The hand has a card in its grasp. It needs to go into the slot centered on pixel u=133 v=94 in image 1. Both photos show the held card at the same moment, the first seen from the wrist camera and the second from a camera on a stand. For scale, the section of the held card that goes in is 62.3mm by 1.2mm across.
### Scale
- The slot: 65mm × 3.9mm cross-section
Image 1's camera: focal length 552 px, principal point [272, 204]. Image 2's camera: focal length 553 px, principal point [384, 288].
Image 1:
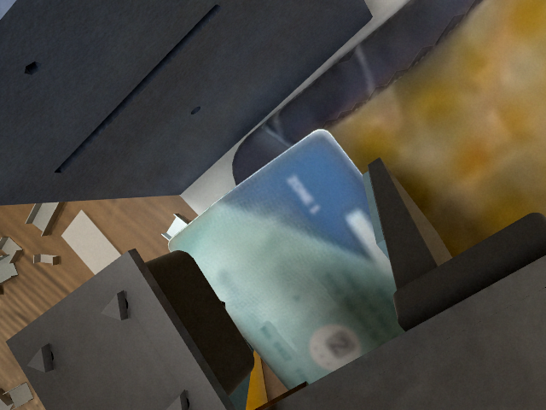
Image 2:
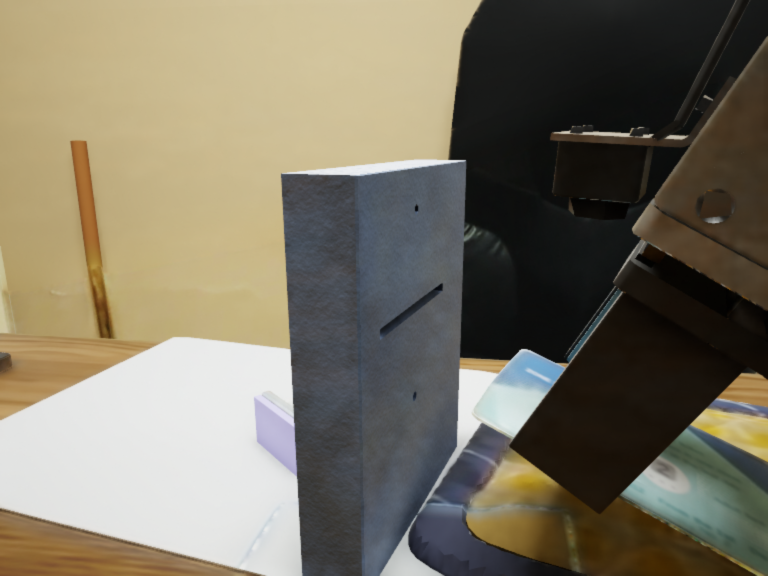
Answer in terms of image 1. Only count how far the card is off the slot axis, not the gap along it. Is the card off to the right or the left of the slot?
It's off to the right.
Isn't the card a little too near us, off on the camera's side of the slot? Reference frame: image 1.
No
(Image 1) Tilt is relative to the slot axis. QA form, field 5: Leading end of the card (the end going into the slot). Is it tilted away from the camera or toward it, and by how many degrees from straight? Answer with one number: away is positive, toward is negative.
-18°
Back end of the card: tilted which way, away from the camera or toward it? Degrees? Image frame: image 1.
Away from the camera, 18°
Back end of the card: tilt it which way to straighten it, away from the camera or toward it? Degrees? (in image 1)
Toward the camera, 18°
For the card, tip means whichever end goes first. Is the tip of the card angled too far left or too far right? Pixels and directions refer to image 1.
Too far left
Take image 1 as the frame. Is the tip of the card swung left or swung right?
It's swung left.
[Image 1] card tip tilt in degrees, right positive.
-2
